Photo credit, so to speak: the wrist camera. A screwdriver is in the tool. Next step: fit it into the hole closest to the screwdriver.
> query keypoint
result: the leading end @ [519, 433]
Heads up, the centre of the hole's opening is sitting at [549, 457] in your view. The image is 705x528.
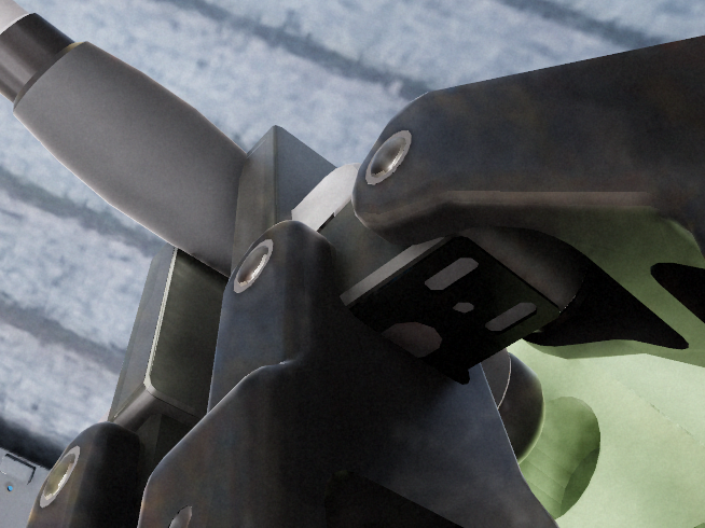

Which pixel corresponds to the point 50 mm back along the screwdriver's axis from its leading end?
[308, 272]

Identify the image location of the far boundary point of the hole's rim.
[516, 432]

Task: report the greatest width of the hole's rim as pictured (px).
137 px

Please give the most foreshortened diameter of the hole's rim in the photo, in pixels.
88 px

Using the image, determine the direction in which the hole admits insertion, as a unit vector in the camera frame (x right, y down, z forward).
[0.70, 0.65, 0.31]

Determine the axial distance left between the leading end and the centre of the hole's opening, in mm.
2.0 mm

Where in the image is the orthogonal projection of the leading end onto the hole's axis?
[541, 451]

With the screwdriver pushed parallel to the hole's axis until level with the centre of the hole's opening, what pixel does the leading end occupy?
[526, 438]

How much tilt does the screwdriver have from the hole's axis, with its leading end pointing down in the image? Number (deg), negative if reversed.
0

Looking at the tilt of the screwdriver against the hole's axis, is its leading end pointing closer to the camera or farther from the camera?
closer

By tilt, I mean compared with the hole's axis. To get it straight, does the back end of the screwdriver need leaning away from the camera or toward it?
Toward the camera

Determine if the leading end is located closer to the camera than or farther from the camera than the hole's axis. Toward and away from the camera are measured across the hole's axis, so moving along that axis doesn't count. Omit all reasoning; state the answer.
farther

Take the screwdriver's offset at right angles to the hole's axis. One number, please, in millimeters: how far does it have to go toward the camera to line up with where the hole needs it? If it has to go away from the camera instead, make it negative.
+7.7 mm
